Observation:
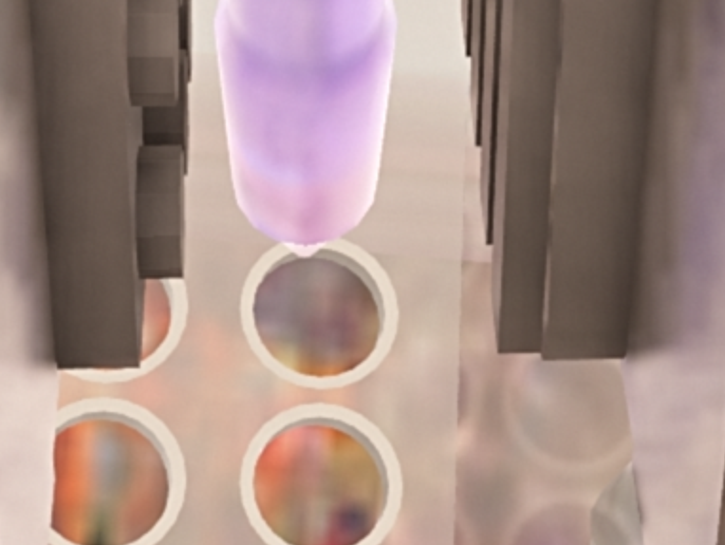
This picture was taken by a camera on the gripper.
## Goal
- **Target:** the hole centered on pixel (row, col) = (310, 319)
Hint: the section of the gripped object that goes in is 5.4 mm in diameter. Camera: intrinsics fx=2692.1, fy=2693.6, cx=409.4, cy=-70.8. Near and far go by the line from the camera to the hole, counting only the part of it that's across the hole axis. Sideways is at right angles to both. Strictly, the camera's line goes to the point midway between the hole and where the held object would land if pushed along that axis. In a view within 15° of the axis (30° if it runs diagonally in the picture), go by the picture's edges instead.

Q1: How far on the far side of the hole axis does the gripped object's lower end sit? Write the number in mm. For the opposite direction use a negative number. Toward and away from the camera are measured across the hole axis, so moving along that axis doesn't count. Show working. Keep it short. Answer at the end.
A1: Lower end at (304, 248), hole at (319, 310)
Gap along the axis ≈ 25.2 mm
Pushed straight in, it lands at (260, 341)
Its miss has a component of 54.3 px nearer to the camera
Scale that way ≈ 11.18 px/mm
Offset = 54.3 / 11.18 = 4.9 mm
Answer: -4.9
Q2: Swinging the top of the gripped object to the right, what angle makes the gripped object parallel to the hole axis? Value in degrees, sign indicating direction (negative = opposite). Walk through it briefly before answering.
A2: Lower end at (304, 248)
30 mm back along its center line: (305, 104)
If it were straight, that would be at (371, 107)
The difference has a component of 60.6 px to the left
At about 14.91 px/mm, that's 60.6 / 14.91 = 4.1 mm
Its top leans asin(4.1 / 30) = 8° that way, so its lower end points to the right
Answer: 8
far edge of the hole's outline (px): (348, 253)
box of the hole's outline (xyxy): [253, 246, 385, 376]
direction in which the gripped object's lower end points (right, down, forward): [-0.04, 0.43, 0.90]
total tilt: 9°
